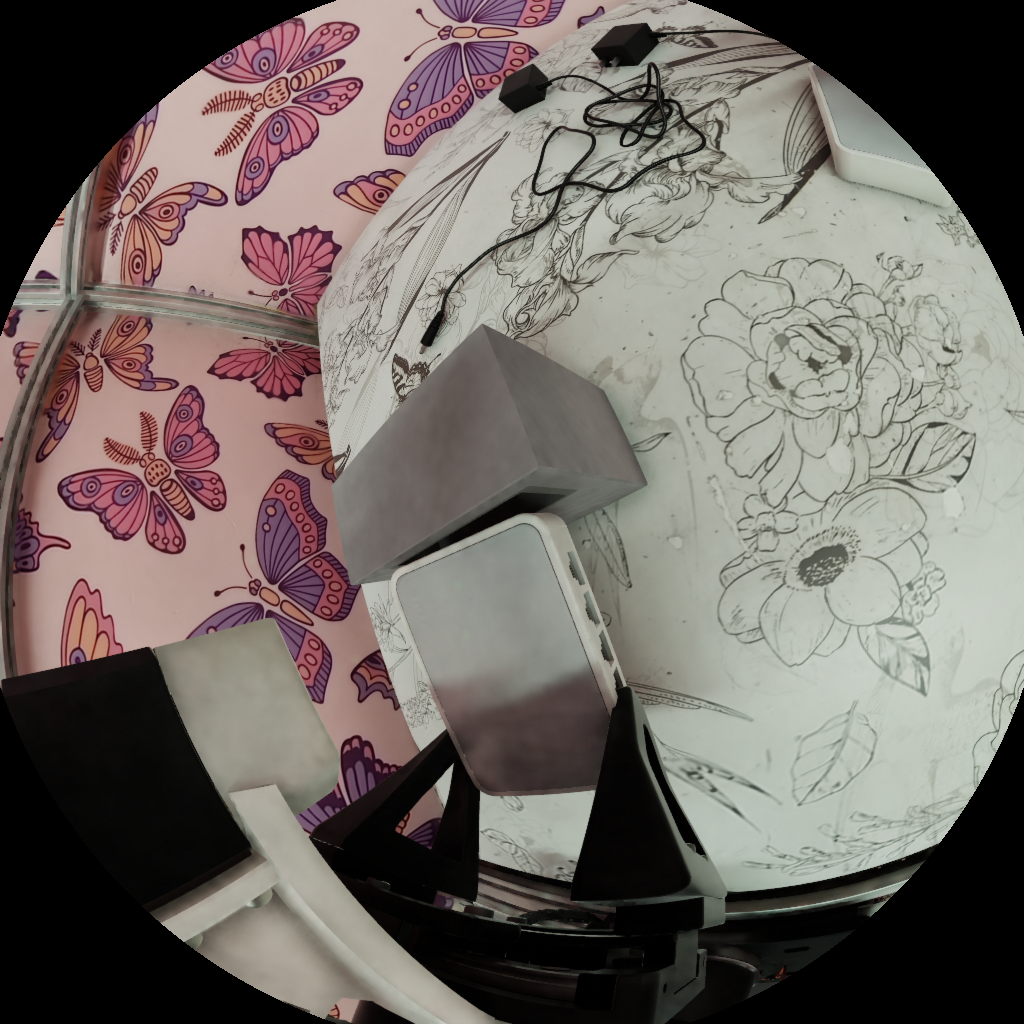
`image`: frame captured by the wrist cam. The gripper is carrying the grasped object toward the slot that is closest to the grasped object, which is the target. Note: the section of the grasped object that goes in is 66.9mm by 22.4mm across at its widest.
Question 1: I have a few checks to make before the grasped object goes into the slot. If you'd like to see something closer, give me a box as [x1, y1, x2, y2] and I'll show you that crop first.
[170, 370, 740, 940]
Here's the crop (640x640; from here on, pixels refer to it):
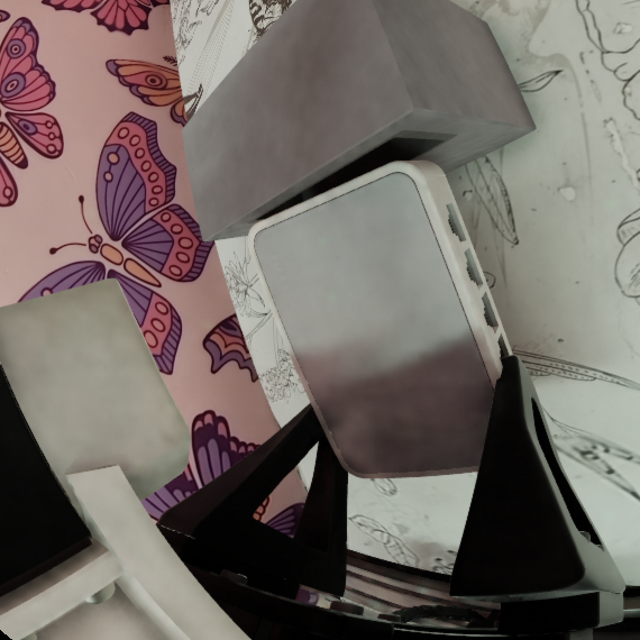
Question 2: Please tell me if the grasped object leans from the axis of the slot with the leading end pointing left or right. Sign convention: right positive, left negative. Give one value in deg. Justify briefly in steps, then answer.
Leading end at [333, 193]
50 mm back along its center line: [389, 338]
If it were straight, that would be at [382, 344]
The difference has a component of 7.8 px right
At about 3.2 px/mm, that's 7.8 / 3.2 = 2.4 mm
Its tail end leans asin(2.4 / 50) = 3° that way, so its leading end points left
=> -3
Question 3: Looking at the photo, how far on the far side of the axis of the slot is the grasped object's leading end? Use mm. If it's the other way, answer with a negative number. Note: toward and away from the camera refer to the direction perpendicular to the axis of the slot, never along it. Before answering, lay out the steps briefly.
Leading end at [333, 193], slot at [341, 184]
Gap along the axis ≈ 3.1 mm
Pushed straight in, it lands at [331, 184]
Its miss has a component of 3.2 px closer to the camera
Scale that way ≈ 0.68 px/mm
Offset = 3.2 / 0.68 = 4.7 mm
=> -4.7
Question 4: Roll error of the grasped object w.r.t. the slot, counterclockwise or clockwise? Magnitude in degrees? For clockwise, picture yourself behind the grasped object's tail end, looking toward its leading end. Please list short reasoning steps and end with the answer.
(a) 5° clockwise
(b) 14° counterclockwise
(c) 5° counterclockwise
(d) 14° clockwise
Across its leading end, its midline runs from [267, 222] to [416, 156]
Matched to the slot, that would run from [281, 219] to [404, 157]
So it's rolled about 14° clockwise
=> d
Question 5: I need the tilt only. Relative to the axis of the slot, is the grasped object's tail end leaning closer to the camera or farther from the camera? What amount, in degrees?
Farther, 5°
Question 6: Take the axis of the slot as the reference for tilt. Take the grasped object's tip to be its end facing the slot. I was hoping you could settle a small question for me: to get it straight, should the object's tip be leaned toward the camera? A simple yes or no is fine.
No
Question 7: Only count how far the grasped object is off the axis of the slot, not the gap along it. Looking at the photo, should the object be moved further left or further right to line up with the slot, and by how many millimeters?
Further right, 3.1 mm
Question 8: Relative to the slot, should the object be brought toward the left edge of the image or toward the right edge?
It should be brought toward the right edge.
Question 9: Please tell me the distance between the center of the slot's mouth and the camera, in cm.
13.9 cm
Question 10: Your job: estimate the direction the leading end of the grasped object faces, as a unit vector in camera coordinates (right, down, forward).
[-0.35, -0.92, 0.16]
